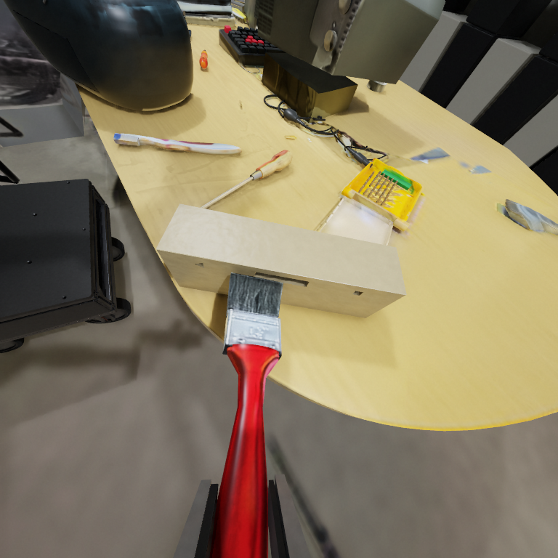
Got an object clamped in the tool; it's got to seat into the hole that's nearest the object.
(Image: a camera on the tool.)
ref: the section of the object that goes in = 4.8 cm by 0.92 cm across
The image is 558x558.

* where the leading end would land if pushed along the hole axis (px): (257, 277)
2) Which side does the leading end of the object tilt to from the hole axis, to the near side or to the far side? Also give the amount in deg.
21° to the far side
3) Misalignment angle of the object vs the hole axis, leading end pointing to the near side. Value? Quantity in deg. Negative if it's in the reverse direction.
-21
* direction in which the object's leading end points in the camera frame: [-0.05, -0.65, 0.76]
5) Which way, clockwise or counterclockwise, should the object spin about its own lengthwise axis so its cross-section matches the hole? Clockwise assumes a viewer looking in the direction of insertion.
counterclockwise
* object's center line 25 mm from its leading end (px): (255, 301)
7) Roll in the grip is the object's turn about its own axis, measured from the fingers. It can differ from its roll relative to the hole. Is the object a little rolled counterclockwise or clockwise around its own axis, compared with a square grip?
clockwise
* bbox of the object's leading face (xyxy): [229, 271, 283, 289]
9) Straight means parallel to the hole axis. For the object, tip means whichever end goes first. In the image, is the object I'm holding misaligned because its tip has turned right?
No
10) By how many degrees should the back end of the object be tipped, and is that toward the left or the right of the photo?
7°, toward the left.
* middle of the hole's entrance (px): (281, 279)
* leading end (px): (256, 281)
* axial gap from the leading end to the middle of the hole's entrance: 4 mm
